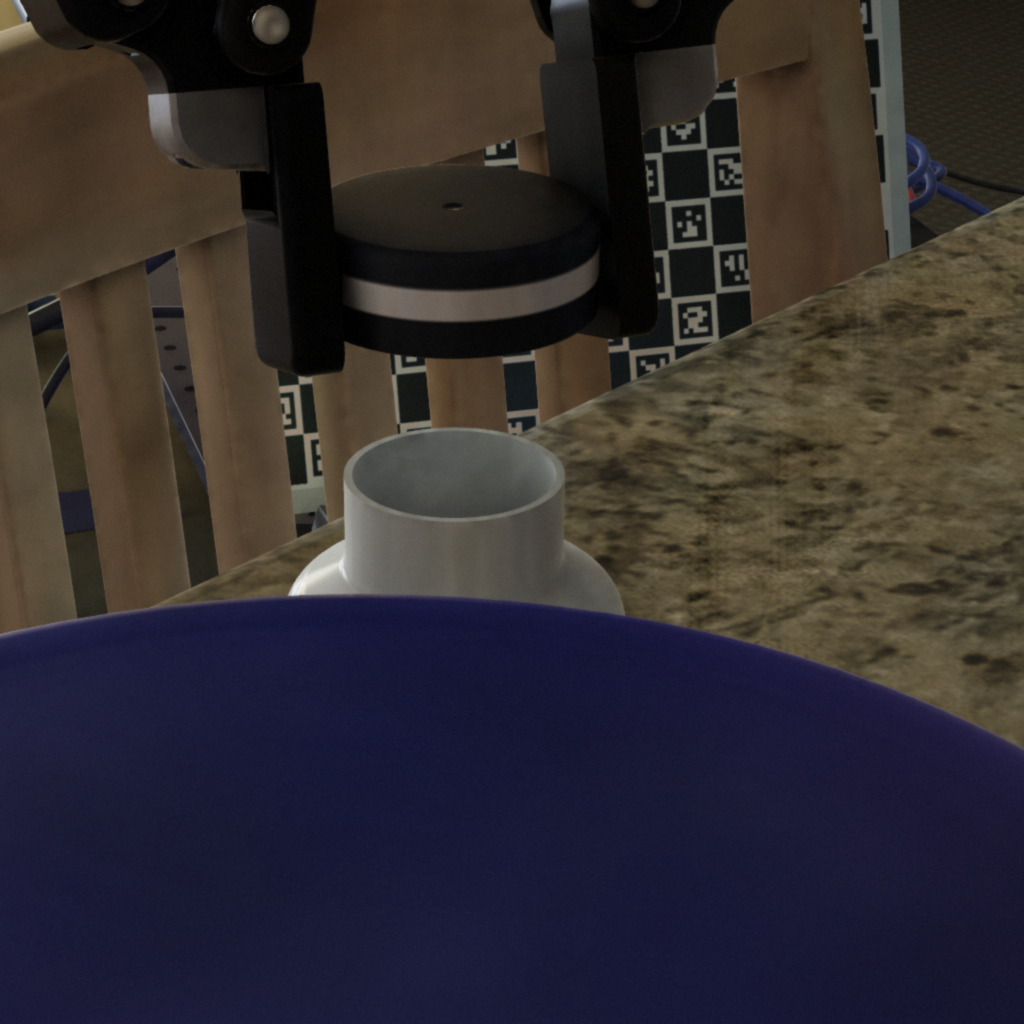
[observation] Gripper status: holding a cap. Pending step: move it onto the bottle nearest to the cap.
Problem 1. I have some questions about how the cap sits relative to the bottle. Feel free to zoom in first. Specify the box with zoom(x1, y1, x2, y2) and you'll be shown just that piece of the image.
zoom(140, 70, 750, 680)
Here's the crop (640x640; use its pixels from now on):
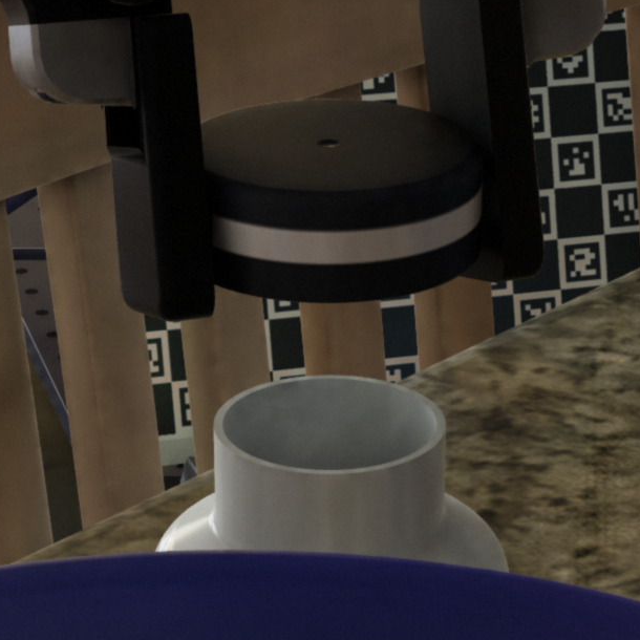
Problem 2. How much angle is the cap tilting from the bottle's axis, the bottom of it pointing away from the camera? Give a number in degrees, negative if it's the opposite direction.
-0.8
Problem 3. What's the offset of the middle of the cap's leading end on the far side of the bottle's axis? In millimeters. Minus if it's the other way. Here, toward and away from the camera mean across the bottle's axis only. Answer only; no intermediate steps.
-3
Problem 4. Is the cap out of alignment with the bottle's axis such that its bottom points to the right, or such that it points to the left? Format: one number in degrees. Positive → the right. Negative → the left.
0.2
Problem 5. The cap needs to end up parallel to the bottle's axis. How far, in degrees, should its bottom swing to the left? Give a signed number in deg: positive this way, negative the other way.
0.2
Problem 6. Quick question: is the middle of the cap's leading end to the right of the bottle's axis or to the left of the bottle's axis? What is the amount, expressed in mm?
0 mm
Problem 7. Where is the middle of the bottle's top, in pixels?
(329, 422)
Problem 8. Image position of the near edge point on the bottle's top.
(329, 474)
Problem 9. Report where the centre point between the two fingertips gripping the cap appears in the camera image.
(339, 296)
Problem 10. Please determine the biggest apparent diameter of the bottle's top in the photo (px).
229
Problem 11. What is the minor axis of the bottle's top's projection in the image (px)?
97
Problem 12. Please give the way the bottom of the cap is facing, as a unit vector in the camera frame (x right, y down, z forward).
[-0.01, 0.90, 0.43]
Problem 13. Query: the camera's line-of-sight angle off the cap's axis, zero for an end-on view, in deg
69.3
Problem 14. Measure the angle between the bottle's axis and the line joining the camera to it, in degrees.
64.8
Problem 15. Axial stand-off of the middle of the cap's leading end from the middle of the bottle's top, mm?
27 mm
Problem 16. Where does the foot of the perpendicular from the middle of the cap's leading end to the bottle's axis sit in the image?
(329, 238)
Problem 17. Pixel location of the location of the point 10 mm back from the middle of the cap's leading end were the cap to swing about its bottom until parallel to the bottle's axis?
(328, 176)
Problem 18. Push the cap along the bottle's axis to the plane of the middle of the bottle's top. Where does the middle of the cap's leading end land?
(328, 433)
